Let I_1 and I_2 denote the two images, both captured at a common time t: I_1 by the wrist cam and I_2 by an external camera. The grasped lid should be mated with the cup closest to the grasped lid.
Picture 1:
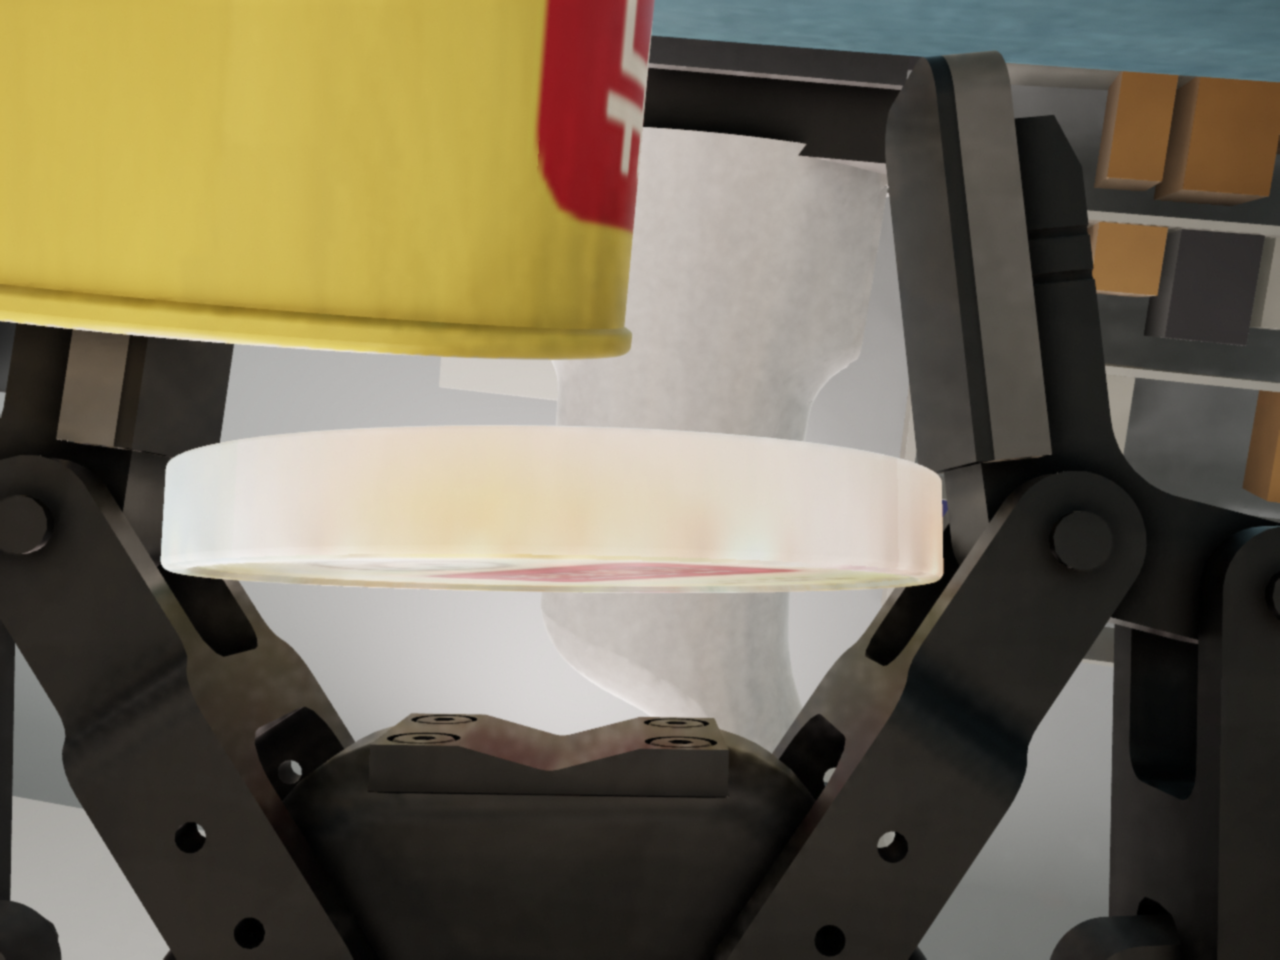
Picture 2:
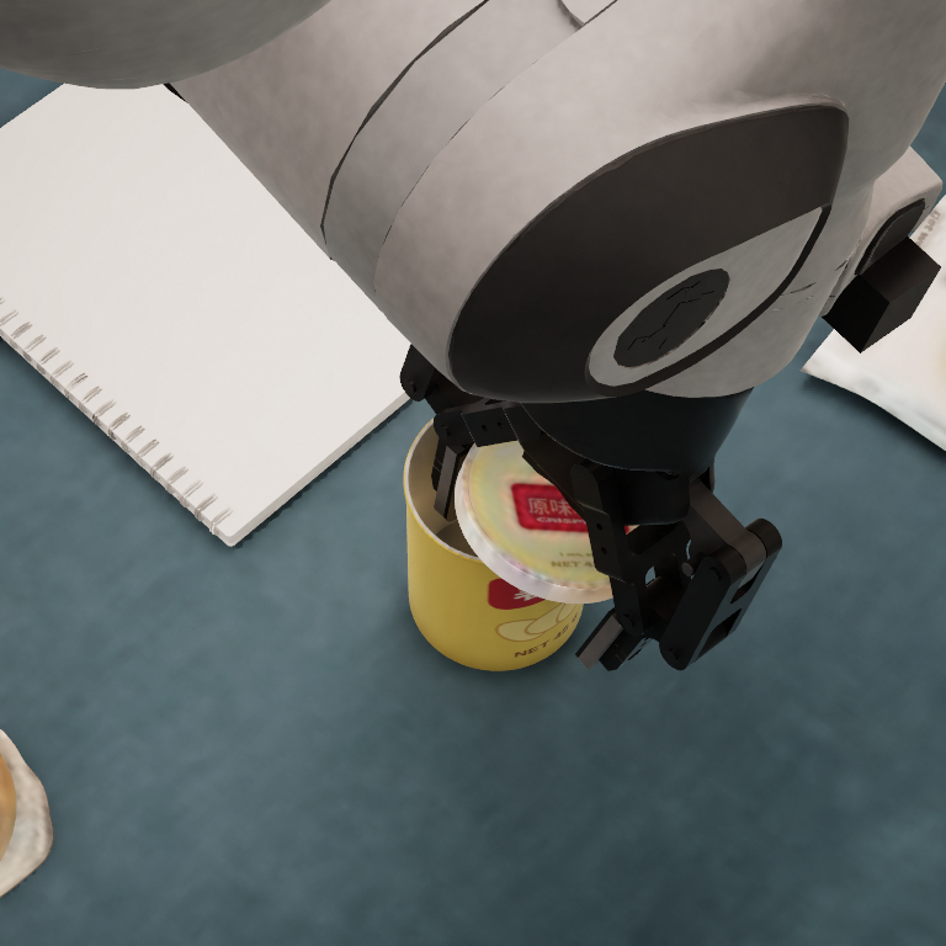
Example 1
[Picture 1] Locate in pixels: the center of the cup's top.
(270, 320)

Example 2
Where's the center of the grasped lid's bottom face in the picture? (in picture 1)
(561, 486)

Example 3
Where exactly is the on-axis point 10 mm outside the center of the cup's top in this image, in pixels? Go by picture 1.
(264, 426)

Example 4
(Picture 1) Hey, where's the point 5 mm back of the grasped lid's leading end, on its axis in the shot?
(560, 538)

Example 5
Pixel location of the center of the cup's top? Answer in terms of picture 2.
(501, 477)

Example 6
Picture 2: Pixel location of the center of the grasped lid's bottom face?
(557, 514)

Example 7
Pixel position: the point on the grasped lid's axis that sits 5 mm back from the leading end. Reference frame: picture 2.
(561, 505)

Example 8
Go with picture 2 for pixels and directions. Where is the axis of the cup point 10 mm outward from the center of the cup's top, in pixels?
(502, 462)

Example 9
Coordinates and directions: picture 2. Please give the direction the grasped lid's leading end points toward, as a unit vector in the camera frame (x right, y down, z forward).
[-0.27, 0.59, 0.76]

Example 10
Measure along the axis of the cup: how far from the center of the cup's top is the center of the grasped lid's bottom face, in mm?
13.2 mm

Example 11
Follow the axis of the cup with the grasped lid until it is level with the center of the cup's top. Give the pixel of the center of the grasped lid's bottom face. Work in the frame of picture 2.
(555, 533)

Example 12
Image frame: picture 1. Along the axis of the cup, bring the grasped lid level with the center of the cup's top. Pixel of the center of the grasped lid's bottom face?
(573, 348)

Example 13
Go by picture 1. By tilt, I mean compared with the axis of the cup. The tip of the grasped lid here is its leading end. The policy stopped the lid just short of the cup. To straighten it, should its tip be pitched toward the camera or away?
Its tip should be pitched toward the camera.

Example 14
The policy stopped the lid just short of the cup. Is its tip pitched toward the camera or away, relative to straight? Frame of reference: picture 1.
Its tip is pitched away from the camera.

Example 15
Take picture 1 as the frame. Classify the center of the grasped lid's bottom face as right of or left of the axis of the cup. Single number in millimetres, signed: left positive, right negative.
-27.9

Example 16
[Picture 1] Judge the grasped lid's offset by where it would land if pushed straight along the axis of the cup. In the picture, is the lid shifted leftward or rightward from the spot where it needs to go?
It's shifted rightward.
